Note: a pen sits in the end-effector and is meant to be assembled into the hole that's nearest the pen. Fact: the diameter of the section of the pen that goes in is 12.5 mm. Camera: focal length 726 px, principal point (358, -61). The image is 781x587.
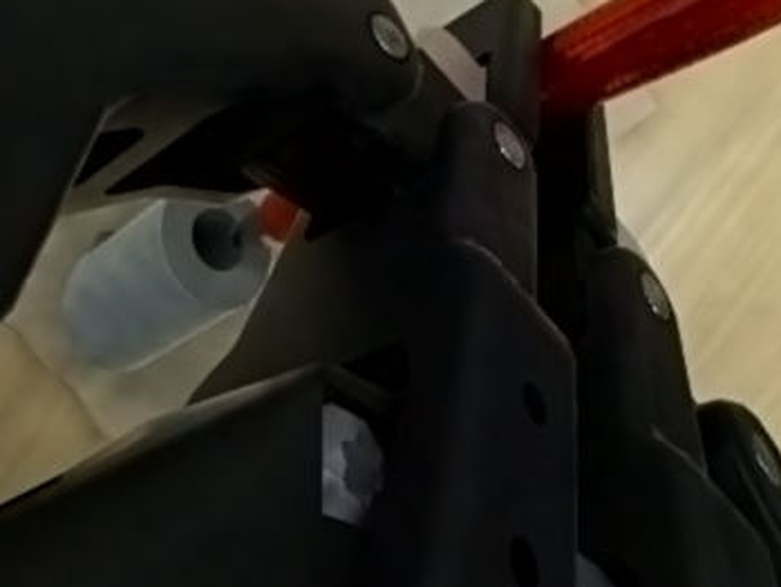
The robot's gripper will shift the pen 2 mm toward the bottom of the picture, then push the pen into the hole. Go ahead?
Not yet. That move goes the wrong way. Swing the pen's tail end 4 degrees toward the top of the picture and 3 degrees further from the camera, pivoting on its leading end. Move the pen 2 mm toward the top of the picture. Then guide it straight in.
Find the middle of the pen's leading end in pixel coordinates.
(235, 239)
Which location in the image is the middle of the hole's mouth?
(218, 238)
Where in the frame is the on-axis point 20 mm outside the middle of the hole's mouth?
(277, 198)
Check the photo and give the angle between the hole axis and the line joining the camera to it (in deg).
41 degrees
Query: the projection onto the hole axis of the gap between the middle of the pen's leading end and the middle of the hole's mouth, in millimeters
4 mm
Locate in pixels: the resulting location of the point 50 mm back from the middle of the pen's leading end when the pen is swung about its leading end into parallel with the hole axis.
(404, 127)
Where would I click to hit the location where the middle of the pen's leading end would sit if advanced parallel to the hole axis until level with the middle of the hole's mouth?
(223, 247)
